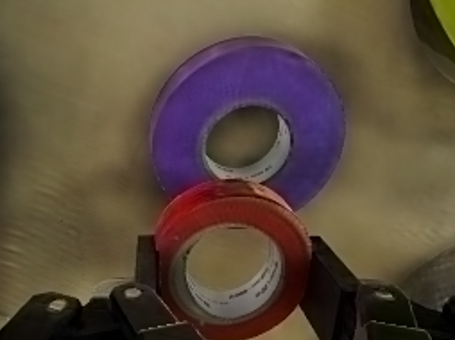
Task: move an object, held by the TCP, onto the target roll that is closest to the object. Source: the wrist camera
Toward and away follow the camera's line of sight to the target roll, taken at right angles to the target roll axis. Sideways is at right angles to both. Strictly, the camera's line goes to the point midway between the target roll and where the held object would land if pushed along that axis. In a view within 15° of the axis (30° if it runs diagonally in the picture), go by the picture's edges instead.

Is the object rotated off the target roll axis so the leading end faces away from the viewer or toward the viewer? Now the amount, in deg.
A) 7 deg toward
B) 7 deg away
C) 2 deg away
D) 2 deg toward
B

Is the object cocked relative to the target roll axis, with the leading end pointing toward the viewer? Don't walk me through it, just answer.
no

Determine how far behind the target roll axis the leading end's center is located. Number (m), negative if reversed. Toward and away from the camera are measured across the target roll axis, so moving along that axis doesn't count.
0.0156

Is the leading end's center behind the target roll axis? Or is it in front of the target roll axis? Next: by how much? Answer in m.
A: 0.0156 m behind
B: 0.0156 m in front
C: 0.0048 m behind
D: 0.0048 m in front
A

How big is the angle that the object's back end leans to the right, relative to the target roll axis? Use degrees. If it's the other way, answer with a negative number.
3

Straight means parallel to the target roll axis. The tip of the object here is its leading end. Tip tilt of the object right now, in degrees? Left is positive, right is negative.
+3°

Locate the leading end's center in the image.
(224, 250)

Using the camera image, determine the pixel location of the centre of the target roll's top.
(248, 148)

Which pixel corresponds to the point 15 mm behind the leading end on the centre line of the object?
(231, 271)

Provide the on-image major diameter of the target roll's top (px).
201 px

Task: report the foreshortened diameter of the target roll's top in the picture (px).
174 px

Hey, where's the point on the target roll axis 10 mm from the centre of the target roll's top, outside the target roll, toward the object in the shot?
(253, 158)

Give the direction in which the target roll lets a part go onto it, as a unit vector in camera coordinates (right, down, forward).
[0.03, -0.55, 0.83]

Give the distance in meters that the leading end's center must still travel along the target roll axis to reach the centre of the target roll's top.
0.0387 m

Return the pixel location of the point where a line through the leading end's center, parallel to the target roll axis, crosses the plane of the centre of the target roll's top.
(211, 198)

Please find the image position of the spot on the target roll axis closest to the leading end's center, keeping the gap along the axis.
(269, 195)

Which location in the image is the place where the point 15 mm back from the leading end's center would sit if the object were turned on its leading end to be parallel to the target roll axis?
(230, 277)
